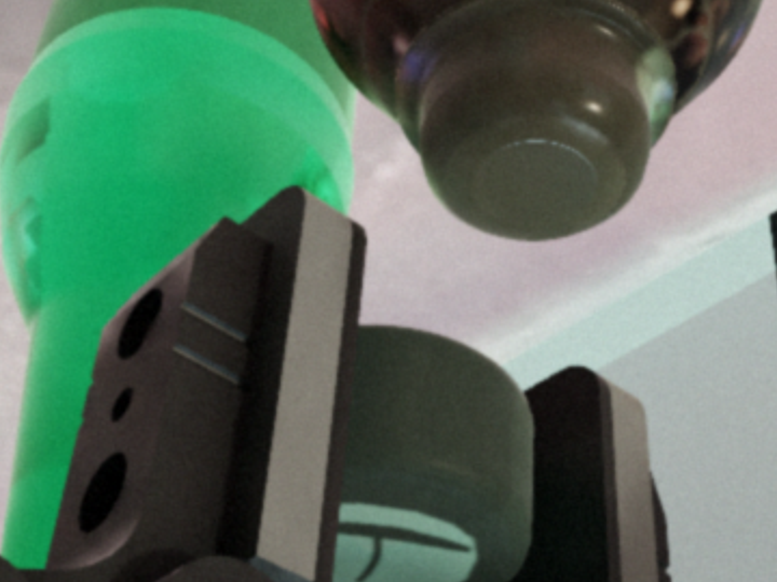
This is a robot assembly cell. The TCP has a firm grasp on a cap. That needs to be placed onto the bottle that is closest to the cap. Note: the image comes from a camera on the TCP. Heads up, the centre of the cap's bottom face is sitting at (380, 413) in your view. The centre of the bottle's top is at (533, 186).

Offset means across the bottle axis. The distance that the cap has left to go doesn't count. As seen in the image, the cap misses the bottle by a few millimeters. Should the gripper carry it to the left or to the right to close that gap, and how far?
To the right, 14.8 mm
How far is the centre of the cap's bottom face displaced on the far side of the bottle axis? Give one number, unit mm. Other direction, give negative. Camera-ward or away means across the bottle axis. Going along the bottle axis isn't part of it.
-4.7
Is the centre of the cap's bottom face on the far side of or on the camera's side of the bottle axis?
Camera's side
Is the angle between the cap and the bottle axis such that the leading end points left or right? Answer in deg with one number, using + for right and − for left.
-1
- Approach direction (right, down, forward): [0.08, -0.81, 0.59]
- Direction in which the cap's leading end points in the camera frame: [0.06, -0.81, 0.59]
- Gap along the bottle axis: 35.1 mm
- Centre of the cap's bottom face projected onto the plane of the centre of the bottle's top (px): (400, 153)
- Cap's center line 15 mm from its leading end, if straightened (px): (370, 552)
